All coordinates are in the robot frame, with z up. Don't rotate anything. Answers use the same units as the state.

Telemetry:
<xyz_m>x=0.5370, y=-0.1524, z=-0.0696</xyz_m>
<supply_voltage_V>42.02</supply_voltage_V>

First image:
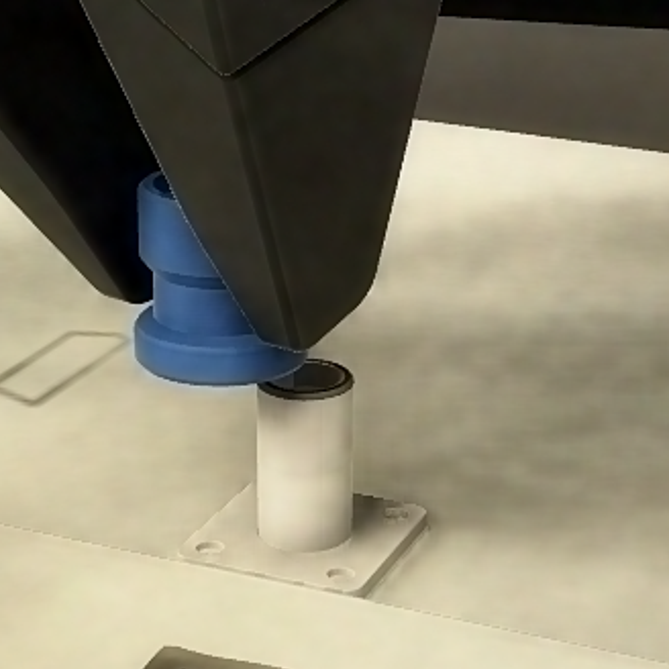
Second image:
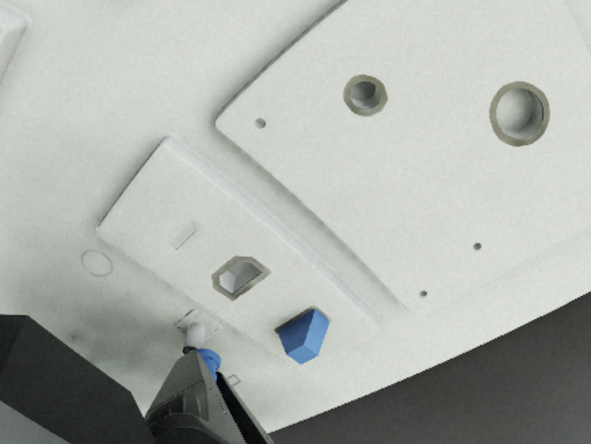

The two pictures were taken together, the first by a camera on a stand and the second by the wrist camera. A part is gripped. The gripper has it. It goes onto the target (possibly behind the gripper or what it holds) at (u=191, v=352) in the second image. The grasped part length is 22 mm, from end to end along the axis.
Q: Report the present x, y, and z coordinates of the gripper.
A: x=0.5370, y=-0.1524, z=-0.0696
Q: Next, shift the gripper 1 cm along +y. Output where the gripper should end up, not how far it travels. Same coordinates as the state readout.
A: x=0.5370, y=-0.1424, z=-0.0696
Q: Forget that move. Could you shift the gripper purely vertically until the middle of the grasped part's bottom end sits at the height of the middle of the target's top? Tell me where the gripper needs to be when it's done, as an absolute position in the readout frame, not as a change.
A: x=0.5370, y=-0.1524, z=-0.0727
